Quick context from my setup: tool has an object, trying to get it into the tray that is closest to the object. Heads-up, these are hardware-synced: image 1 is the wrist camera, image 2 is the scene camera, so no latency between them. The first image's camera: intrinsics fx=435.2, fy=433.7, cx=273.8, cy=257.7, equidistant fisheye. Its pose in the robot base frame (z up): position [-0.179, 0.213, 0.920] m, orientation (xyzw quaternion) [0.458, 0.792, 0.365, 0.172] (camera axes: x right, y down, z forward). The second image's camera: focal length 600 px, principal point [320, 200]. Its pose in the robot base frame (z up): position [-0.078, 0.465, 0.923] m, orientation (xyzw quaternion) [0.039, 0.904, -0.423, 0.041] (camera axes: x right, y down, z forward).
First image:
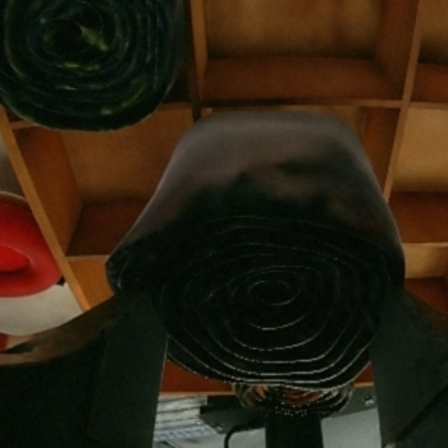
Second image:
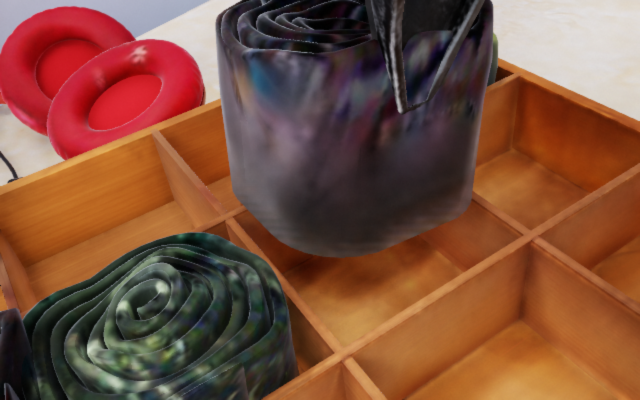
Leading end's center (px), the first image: [269, 198]
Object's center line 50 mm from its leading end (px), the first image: [267, 276]
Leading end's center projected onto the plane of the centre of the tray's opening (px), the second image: [351, 205]
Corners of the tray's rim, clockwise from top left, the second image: [230, 216], [388, 139], [526, 234], [344, 347]
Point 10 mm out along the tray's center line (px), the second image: [369, 205]
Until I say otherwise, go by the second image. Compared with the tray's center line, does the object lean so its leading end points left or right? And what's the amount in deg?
Left, 4 degrees
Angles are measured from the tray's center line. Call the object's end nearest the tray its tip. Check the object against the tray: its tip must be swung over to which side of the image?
Right
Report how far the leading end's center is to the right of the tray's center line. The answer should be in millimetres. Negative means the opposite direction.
-6.7
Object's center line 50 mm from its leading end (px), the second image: [348, 63]
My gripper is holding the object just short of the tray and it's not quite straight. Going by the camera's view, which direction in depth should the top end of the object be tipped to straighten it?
Toward the camera
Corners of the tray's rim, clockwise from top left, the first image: [200, 108], [401, 106], [372, 244], [216, 251]
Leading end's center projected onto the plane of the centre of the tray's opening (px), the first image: [268, 184]
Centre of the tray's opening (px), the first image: [299, 185]
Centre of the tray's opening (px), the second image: [370, 224]
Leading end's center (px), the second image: [349, 186]
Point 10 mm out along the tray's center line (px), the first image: [301, 199]
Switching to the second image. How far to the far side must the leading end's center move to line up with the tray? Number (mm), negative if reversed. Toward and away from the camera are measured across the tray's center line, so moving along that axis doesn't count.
-12.4
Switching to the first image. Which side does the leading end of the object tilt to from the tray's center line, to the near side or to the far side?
Far side
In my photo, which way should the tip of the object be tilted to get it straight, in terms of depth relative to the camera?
Toward the camera
